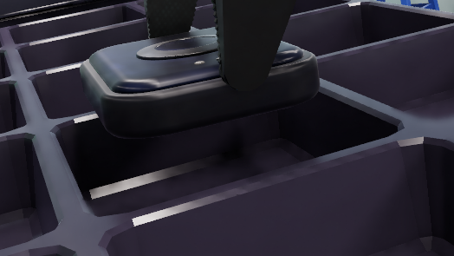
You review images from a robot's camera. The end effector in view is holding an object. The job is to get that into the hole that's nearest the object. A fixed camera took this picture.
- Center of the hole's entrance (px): (208, 126)
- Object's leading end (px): (195, 96)
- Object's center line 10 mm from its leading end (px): (187, 47)
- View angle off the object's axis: 77°
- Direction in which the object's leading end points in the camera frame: [0.13, 0.98, 0.13]
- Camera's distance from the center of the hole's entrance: 16.7 cm
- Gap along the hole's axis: 7 mm
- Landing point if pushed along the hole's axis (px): (201, 130)
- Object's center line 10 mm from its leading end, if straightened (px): (186, 47)
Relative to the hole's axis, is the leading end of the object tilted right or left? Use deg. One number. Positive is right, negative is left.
-2
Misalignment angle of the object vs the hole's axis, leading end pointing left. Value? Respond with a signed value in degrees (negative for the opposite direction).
2
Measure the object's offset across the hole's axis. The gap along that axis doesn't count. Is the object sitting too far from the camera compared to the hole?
No
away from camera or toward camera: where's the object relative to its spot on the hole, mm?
toward camera, 2 mm
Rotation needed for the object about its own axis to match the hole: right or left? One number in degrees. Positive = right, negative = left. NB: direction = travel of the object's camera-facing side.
1
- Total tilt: 2°
